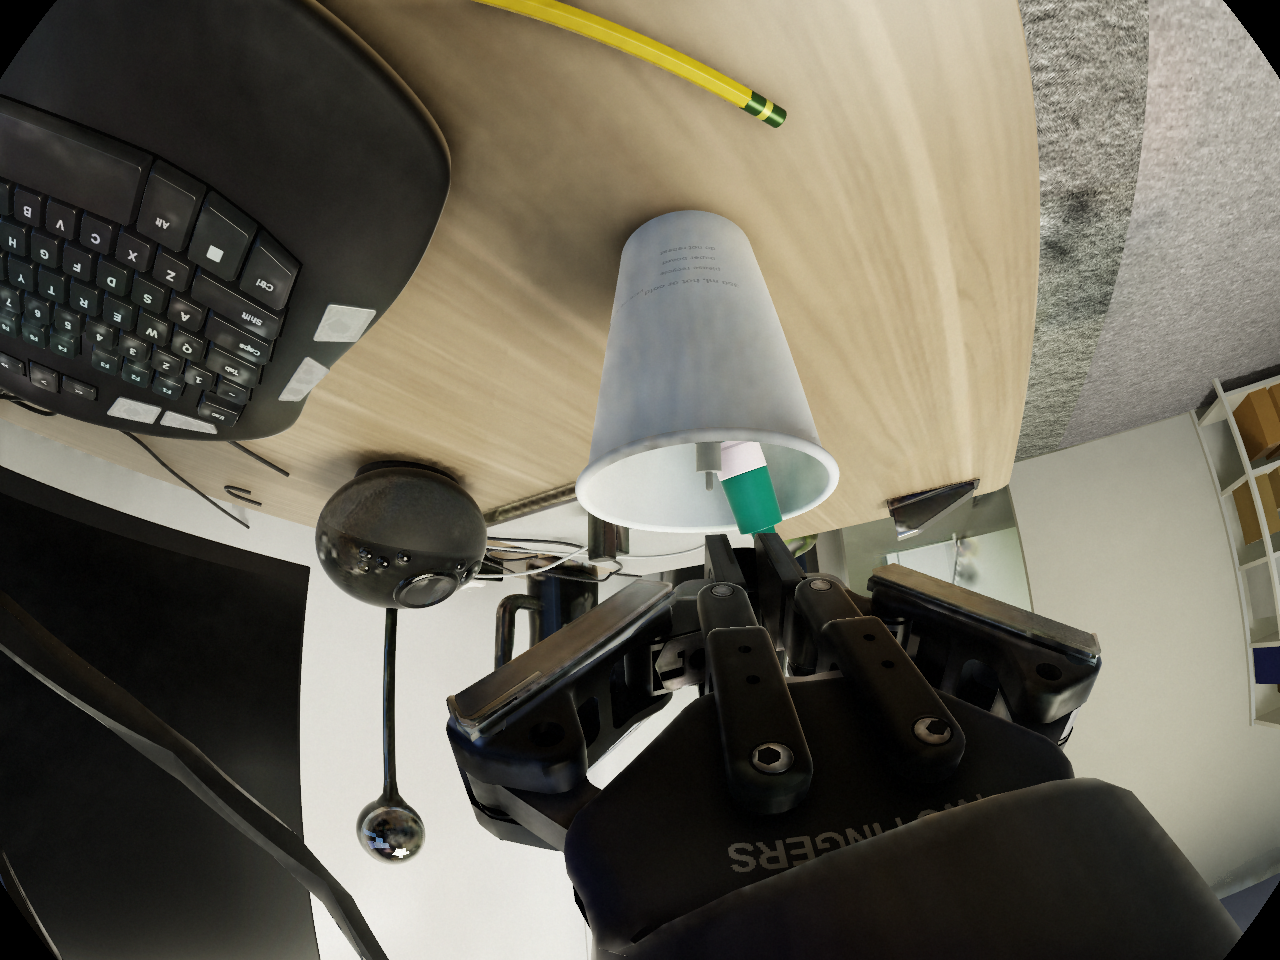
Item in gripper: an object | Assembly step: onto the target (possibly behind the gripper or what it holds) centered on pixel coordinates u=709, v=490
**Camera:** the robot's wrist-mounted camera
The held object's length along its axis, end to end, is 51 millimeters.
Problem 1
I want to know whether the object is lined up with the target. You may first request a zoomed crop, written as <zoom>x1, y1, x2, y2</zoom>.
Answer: <zoom>650, 440, 800, 590</zoom>
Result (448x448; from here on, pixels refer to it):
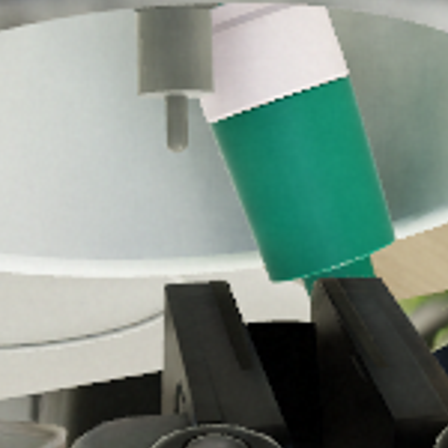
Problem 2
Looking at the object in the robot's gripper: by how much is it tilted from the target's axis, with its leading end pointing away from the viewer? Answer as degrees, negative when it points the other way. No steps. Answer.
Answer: -2
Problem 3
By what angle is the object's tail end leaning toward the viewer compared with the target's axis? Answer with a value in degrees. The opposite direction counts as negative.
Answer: -2
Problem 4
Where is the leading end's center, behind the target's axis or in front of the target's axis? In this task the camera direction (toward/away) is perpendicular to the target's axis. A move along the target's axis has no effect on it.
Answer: in front
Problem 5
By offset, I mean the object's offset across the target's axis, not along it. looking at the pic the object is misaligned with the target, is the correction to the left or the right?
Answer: to the left
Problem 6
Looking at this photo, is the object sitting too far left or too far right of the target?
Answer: It's sitting too far right.
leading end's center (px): [265, 332]
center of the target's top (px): [178, 151]
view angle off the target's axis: 70 degrees
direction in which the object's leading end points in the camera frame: [-0.02, -0.94, 0.34]
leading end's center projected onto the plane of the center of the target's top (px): [246, 135]
